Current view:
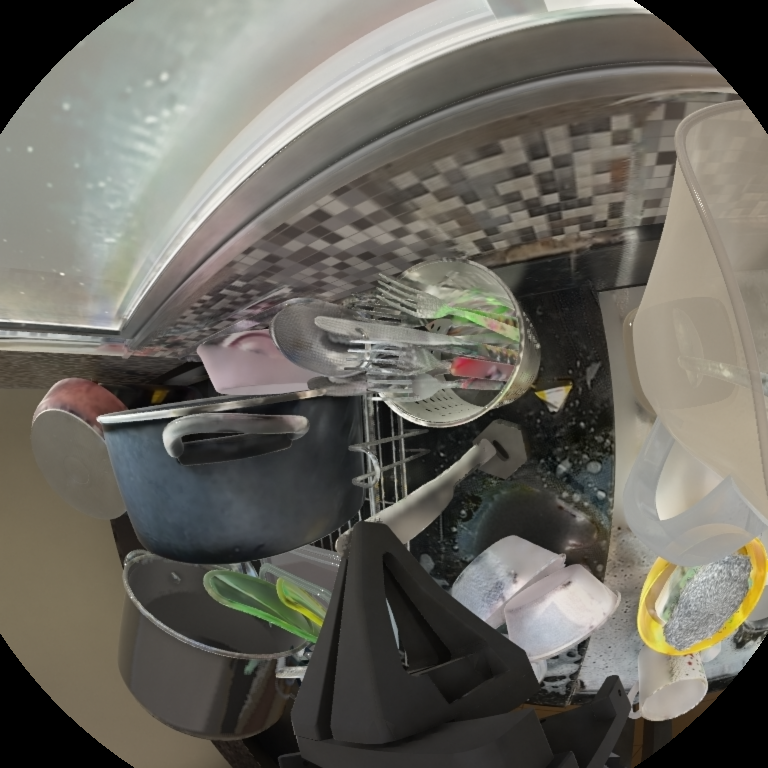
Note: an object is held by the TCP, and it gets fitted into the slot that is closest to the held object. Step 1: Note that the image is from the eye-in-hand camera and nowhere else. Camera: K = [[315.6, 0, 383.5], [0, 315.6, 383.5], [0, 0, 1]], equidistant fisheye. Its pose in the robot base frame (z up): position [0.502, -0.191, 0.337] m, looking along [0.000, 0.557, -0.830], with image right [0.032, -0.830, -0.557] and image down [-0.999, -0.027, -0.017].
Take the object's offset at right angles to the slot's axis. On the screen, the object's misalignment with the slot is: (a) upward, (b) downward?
(a) upward
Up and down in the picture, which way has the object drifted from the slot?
Up
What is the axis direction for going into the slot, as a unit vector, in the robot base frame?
[0.00, 0.00, -1.00]
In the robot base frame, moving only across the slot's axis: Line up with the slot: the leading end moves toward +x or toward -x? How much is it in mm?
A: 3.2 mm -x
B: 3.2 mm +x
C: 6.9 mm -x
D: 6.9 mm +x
C
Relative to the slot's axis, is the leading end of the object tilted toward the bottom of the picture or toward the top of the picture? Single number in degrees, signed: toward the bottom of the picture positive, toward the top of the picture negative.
-3
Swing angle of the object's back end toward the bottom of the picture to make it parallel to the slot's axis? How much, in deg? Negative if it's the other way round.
-3
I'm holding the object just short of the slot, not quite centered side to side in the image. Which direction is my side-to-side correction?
Rightward.
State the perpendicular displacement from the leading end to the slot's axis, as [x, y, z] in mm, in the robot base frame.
[-6.9, -6.1, 0.0]
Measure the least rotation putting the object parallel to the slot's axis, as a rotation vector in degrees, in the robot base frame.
[-2, 3, 0]
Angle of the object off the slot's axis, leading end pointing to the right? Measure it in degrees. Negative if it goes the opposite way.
-2
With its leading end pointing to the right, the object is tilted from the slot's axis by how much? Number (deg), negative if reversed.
-2
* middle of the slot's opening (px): (499, 450)
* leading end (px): (490, 444)
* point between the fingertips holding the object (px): (367, 525)
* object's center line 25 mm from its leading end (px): (484, 450)
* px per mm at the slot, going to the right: 1.0
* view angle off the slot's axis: 17°
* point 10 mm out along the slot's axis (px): (496, 452)
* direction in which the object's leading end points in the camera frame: [0.53, -0.03, 0.85]
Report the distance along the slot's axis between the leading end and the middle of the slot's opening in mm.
Can't tell exactly at this size: roughly 1 to 32 mm. A closer look would help.
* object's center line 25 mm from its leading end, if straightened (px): (483, 449)
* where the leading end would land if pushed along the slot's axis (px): (493, 442)
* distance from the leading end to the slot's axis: 9.2 mm
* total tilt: 3°
